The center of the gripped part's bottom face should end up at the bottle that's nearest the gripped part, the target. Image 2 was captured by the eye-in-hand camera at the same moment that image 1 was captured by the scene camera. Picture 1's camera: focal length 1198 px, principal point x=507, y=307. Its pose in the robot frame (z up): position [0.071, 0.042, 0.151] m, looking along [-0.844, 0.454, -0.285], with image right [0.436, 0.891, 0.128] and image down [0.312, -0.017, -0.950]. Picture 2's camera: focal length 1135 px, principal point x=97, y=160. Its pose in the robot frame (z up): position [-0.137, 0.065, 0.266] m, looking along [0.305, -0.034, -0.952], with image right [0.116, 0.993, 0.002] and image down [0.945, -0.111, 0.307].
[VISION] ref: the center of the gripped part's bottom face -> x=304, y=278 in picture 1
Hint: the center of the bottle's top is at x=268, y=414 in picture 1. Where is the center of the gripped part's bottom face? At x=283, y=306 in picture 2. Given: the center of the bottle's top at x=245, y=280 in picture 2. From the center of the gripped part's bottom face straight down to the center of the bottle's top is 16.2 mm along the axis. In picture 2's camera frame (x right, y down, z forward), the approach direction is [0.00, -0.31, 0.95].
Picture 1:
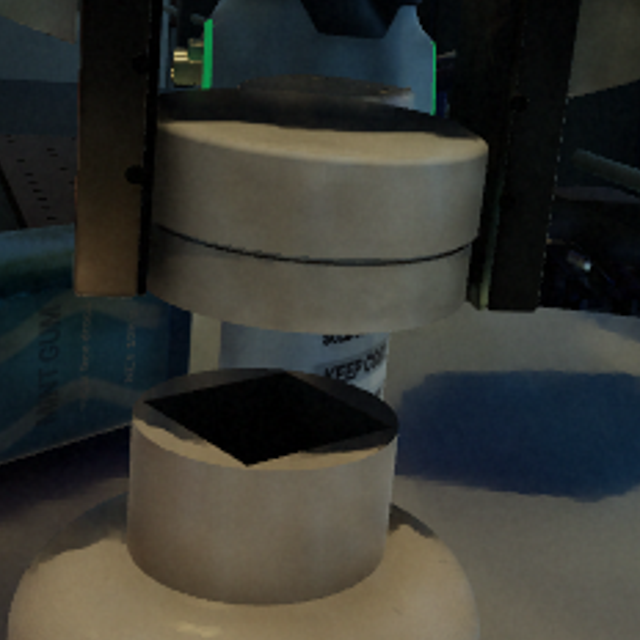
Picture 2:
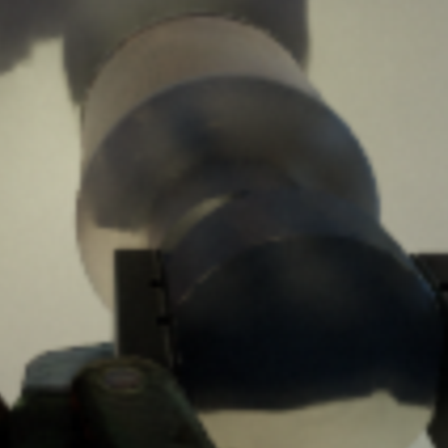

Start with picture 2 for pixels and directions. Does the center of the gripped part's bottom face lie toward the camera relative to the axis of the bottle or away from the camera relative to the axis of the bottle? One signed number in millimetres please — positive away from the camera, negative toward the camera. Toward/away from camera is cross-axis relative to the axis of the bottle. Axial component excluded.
-1.6

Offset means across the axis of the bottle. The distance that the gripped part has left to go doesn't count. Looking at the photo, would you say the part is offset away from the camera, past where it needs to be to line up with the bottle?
No
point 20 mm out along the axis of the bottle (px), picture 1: x=280, y=253
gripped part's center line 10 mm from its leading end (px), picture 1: x=311, y=196
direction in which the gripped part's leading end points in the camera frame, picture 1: [-0.13, 0.94, 0.30]
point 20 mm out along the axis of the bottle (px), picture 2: x=262, y=335
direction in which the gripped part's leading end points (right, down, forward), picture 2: [0.00, -0.33, 0.95]
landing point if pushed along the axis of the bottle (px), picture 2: x=267, y=264
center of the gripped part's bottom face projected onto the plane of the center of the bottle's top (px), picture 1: x=293, y=404
